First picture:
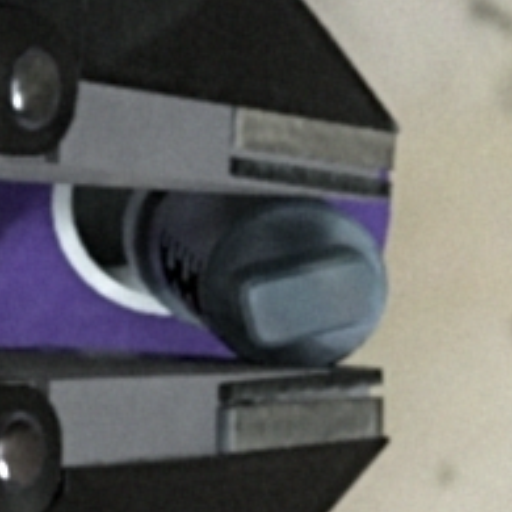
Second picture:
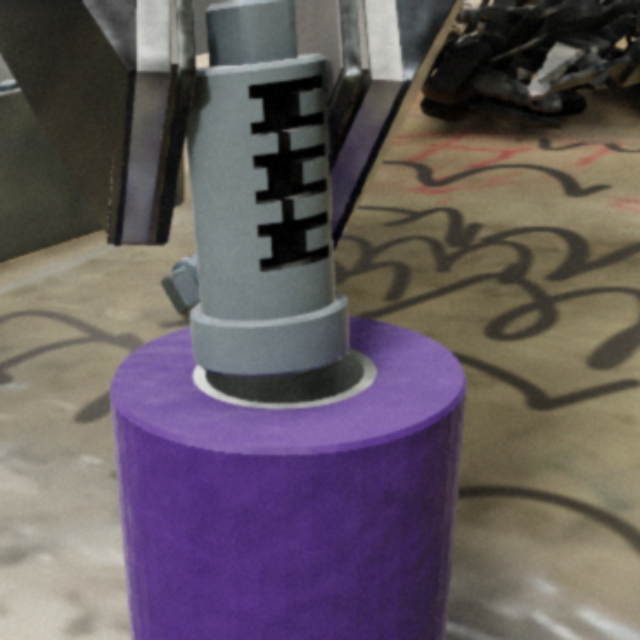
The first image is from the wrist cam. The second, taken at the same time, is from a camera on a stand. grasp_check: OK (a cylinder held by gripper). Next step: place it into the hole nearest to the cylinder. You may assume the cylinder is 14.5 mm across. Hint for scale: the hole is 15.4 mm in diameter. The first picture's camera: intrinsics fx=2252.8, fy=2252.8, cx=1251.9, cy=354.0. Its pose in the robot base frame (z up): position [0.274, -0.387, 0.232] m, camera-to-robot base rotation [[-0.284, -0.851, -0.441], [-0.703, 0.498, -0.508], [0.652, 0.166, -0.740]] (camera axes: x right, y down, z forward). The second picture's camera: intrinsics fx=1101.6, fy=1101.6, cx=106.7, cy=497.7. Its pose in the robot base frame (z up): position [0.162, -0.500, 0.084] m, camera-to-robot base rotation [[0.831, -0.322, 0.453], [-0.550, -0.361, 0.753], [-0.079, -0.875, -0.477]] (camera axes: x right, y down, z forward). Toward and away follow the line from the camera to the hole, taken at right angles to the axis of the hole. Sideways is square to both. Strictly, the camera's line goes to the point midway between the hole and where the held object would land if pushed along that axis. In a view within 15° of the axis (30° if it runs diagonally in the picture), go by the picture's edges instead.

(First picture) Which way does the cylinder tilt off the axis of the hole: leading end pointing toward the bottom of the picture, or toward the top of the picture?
up

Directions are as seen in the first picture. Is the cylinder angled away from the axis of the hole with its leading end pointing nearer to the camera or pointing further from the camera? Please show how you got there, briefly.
If it were straight, the cylinder would be seen about 18° from end-on
It's seen about 14° from end-on
Its rear end leans 18 - 14 = 4° nearer to the camera, so its leading end points further from the camera
Answer: further

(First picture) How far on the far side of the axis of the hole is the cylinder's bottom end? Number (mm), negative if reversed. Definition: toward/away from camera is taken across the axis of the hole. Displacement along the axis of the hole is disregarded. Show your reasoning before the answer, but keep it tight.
The first picture: leading end at (223, 231), hole at (176, 203)
The second picture: leading end at (270, 355), hole at (283, 371)
Let g be the gap along the axis, d the offset away from the first picture's camera, and s the offset downward in the first picture
s ≈ 0.7 mm
In the first picture it looks 3.9 mm out along the axis: 0.29 g + 0.96 d - 0.01 s = 3.9
In the second picture it looks 1.5 mm out along the axis: 0.92 g - 0.38 d + 0.06 s = 1.5
Solving: g = 2.9 mm, d = 3.2 mm
Answer: +3.2
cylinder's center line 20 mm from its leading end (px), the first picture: (279, 274)
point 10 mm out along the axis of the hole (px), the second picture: (283, 272)
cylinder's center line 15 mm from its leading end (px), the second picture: (260, 193)
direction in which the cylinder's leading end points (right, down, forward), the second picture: [0.12, 0.92, 0.38]
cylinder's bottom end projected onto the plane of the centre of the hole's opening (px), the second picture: (271, 384)
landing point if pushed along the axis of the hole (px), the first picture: (212, 227)

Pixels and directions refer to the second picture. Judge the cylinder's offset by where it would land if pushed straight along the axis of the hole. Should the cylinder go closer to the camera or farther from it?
Farther

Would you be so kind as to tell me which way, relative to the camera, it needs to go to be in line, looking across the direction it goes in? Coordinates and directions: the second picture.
Away from the camera
